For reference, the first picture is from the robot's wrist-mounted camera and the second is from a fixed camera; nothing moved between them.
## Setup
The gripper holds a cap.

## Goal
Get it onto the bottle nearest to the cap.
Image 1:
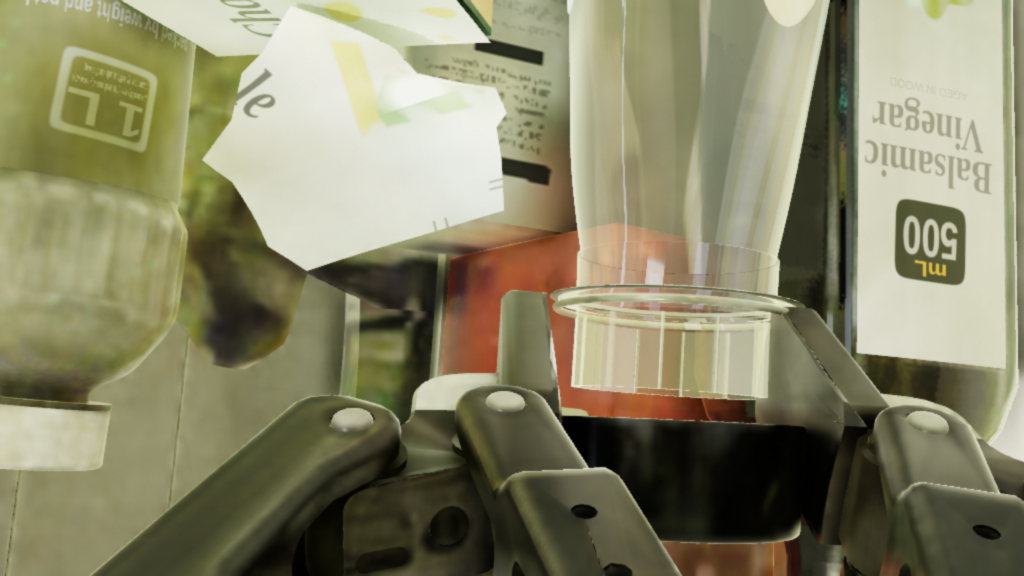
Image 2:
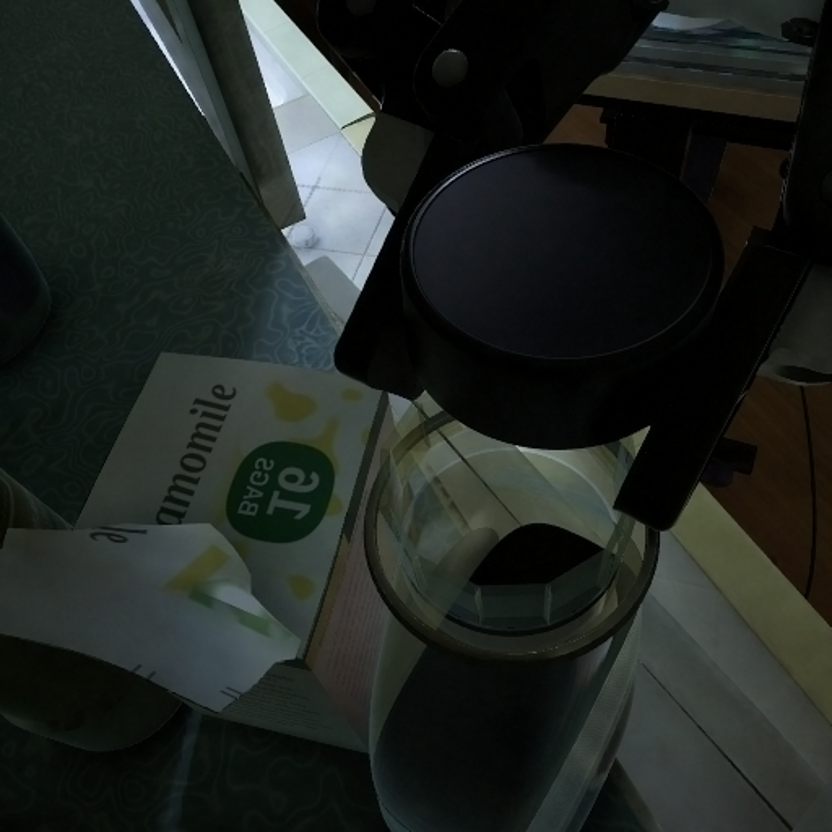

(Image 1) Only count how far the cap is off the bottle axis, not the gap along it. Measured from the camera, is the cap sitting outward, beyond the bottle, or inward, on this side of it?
Inward
